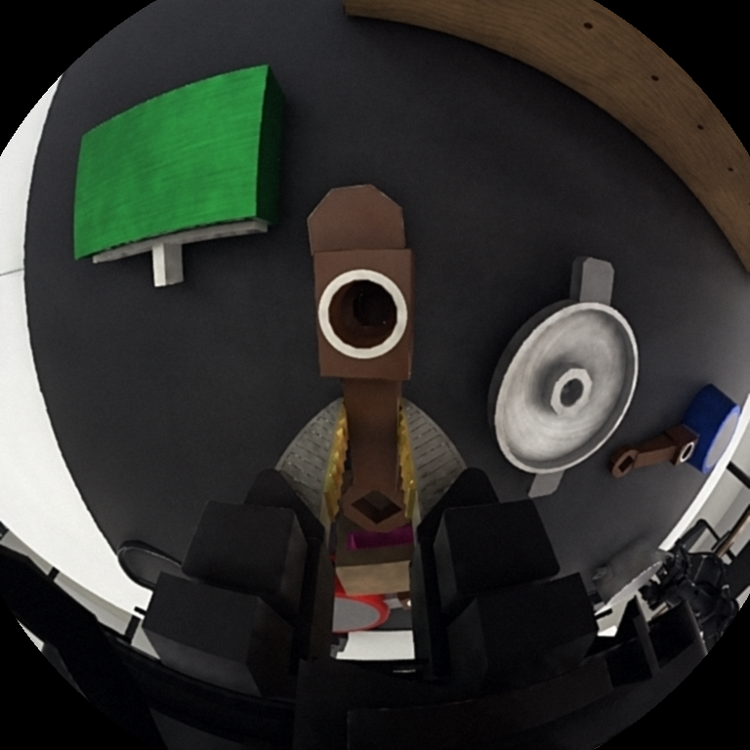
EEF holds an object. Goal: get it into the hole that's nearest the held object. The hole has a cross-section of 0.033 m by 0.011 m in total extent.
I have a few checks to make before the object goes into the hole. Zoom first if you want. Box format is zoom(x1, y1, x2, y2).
zoom(230, 250, 590, 610)
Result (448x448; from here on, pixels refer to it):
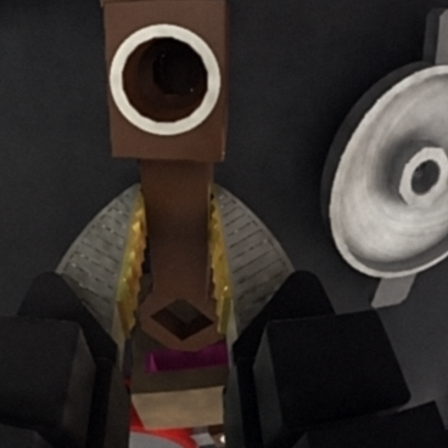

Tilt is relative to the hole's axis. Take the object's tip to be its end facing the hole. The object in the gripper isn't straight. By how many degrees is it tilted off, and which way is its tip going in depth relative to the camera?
1.6°, tip toward the camera

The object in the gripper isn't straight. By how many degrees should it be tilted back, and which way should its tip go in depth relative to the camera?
1.6°, tip away from the camera

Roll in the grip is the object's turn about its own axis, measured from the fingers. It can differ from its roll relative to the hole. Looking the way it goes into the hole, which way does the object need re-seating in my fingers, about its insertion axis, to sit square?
Counterclockwise

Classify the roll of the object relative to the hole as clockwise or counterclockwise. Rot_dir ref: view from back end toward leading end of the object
clockwise

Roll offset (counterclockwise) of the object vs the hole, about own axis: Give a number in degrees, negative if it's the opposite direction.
-10.9

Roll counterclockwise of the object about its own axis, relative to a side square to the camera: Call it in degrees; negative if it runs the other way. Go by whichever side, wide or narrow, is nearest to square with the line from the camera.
-8.8

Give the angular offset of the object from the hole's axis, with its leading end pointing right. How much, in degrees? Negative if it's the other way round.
-7.1

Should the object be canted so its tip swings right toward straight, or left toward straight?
Right

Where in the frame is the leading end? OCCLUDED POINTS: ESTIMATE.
[184, 341]

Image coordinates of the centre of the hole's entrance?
[189, 357]

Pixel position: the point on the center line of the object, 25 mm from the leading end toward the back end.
[183, 297]

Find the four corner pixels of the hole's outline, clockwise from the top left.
[151, 351], [226, 343], [229, 362], [150, 371]

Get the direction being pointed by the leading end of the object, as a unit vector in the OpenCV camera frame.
[0.01, 0.94, 0.34]

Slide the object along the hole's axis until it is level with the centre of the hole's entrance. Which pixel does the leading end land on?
[187, 358]

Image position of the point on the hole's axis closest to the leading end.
[185, 341]
